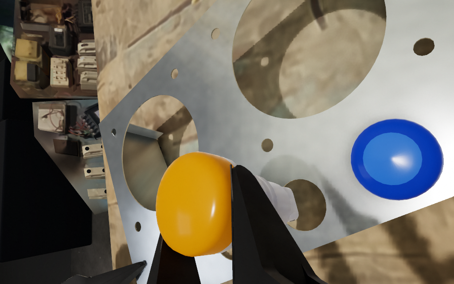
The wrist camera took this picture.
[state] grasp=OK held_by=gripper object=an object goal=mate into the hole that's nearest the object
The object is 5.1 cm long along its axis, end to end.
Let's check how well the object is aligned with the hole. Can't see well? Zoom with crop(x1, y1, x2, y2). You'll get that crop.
crop(130, 74, 340, 284)
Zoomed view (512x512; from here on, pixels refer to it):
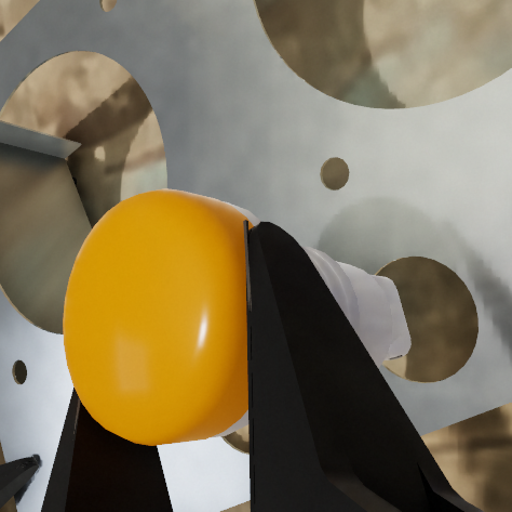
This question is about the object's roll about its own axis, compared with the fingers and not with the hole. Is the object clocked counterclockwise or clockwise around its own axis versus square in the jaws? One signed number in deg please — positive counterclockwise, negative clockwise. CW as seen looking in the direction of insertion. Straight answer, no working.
-11
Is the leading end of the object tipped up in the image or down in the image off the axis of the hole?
Down
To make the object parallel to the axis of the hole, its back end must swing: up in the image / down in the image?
Down
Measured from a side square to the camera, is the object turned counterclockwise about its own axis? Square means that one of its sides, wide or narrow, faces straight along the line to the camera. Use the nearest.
Yes
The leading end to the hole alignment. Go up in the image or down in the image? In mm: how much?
0 mm
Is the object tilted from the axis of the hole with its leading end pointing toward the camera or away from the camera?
Toward
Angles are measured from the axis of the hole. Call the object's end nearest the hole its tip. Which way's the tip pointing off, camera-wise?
Toward the camera.
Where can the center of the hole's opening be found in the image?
x=416, y=318
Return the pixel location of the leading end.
x=369, y=326
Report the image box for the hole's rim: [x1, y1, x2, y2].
[361, 256, 478, 383]
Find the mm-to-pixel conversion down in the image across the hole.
6.0
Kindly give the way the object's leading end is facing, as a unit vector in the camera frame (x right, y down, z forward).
[0.65, 0.19, 0.74]
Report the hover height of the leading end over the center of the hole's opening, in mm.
17 mm
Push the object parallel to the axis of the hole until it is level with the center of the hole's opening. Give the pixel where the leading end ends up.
x=415, y=316
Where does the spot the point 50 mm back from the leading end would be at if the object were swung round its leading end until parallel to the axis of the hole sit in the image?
x=141, y=375
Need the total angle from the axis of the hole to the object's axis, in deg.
8 degrees
